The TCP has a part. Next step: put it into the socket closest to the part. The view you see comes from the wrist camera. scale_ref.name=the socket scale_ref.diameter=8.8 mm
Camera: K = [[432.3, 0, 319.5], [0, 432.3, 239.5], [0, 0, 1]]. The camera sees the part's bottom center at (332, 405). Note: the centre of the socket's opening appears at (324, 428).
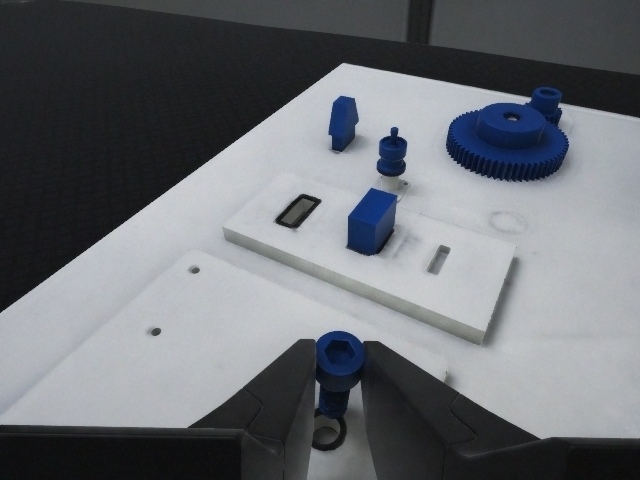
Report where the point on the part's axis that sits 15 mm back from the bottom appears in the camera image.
(336, 379)
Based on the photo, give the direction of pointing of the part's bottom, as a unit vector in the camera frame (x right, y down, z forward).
[-0.04, 0.73, 0.68]
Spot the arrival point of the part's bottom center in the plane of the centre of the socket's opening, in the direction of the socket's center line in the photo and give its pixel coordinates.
(333, 414)
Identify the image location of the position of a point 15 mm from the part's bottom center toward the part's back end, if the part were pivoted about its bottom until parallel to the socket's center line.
(332, 378)
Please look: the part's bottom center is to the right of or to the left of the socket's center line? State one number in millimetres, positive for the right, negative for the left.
2.5
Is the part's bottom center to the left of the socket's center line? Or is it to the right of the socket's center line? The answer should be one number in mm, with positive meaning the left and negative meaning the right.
-2.5
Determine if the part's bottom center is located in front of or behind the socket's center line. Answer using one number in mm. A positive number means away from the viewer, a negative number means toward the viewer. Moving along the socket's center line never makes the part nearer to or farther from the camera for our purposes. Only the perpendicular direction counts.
3.9
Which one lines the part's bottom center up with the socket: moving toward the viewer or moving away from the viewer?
Toward
